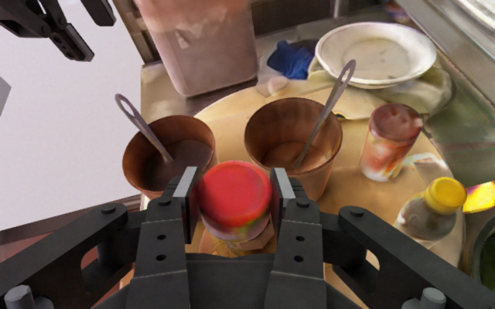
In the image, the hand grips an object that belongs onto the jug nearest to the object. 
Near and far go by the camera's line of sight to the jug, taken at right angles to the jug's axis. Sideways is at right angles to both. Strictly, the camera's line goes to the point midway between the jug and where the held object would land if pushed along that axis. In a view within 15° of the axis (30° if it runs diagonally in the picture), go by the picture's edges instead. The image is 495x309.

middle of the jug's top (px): [247, 216]
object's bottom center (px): [235, 210]
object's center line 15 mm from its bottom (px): [235, 196]
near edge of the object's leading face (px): [247, 241]
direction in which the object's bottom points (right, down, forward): [-0.03, 0.61, 0.79]
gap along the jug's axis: 0.0183 m
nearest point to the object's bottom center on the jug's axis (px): [242, 203]
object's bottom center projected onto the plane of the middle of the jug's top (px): [241, 223]
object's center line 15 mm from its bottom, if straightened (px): [230, 197]
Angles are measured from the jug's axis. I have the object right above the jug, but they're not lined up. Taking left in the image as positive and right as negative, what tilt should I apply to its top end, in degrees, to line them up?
10°
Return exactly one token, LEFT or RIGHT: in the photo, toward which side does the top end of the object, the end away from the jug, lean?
RIGHT
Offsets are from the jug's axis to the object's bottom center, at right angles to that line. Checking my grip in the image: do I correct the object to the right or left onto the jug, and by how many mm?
Right, 4.7 mm
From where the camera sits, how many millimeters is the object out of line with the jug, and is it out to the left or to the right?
4.7 mm, to the left
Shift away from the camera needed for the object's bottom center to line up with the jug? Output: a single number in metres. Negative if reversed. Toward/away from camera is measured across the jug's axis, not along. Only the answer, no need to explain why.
0.0025
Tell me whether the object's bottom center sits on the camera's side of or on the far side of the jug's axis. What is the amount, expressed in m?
0.0025 m to the camera's side
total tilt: 10°
